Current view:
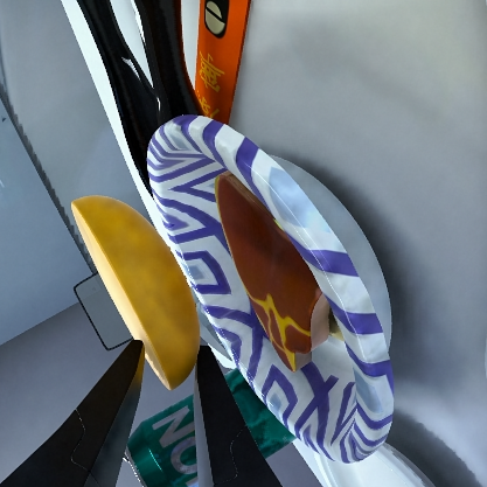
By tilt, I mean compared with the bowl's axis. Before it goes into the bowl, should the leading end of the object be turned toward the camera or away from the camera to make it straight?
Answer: toward

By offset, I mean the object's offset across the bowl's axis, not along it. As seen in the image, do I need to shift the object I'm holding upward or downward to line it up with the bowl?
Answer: downward

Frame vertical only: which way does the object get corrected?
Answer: Toward the bottom

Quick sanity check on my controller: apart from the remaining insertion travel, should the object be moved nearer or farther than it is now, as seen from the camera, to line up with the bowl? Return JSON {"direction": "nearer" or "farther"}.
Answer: {"direction": "farther"}
